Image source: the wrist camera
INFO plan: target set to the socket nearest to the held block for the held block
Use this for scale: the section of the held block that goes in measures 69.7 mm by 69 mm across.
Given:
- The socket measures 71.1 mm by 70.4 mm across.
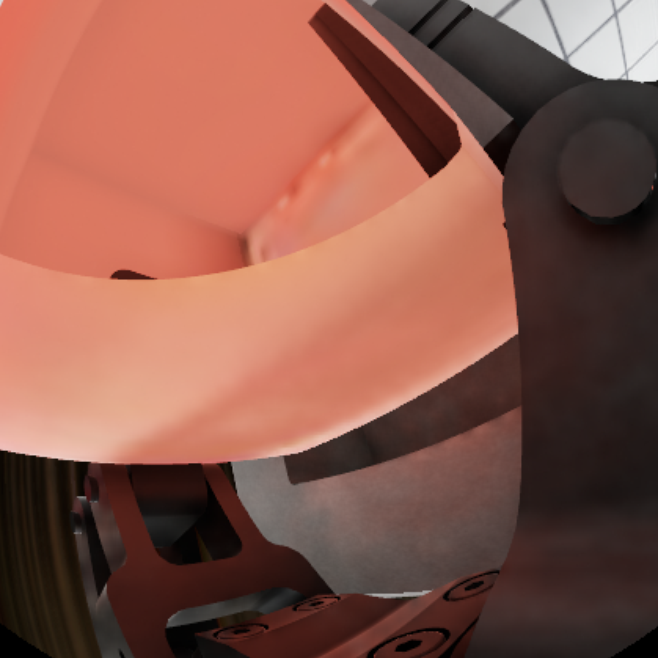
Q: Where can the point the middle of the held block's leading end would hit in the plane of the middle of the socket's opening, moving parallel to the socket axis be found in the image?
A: [361, 259]
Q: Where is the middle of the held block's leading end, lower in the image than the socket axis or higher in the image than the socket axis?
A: Higher
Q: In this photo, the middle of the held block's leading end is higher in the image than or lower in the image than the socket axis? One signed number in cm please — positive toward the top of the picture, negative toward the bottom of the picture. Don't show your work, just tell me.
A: 0.94
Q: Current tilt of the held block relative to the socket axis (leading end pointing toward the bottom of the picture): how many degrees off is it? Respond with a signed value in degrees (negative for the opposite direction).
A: -1.2
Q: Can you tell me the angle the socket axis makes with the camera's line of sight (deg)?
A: 40.1
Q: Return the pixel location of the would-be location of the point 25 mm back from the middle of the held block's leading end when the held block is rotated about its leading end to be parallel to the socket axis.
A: [269, 222]
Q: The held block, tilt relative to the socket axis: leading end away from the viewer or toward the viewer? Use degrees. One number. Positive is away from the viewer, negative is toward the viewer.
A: 1.6
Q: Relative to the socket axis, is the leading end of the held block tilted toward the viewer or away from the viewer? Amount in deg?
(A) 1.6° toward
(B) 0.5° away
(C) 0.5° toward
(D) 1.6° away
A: D
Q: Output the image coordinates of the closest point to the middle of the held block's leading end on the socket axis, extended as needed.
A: [352, 300]
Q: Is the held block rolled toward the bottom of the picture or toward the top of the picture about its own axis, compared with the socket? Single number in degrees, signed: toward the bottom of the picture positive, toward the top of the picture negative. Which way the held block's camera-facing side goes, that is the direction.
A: -3.9
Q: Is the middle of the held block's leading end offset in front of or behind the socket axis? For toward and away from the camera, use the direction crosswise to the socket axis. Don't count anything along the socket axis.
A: Behind
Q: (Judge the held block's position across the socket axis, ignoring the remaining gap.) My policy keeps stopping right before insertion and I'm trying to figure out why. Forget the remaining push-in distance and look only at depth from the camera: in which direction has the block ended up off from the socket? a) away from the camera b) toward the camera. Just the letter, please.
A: a
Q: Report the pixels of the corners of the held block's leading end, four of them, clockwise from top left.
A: [399, 74], [581, 285], [301, 452], [241, 235]
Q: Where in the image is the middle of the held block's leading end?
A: [356, 257]
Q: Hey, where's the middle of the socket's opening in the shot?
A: [358, 301]
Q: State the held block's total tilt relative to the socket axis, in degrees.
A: 2.0
